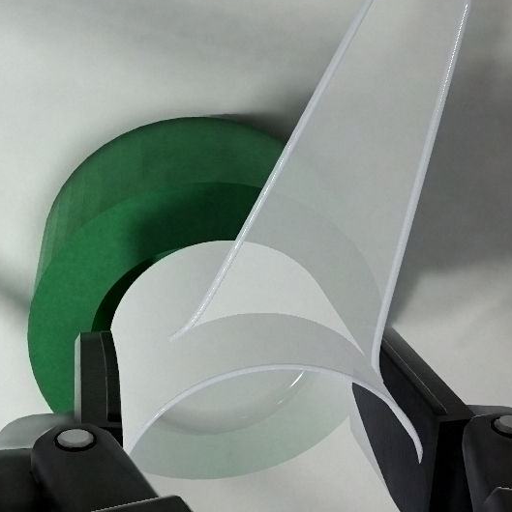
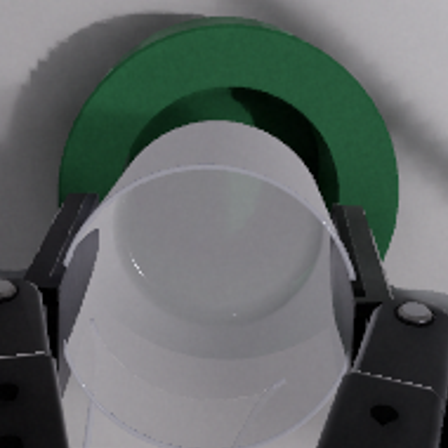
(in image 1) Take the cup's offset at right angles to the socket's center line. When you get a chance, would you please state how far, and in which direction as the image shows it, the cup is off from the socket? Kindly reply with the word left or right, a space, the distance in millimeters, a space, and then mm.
right 3 mm

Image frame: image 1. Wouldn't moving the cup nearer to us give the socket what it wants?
No

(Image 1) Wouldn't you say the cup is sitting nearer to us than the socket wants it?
Yes

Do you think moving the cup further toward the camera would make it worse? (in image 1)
Yes

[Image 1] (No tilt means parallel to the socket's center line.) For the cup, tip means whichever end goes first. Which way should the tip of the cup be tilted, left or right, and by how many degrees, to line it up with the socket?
Right, 4.3 degrees

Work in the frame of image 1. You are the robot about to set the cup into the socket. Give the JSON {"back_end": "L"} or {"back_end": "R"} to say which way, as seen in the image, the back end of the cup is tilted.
{"back_end": "R"}
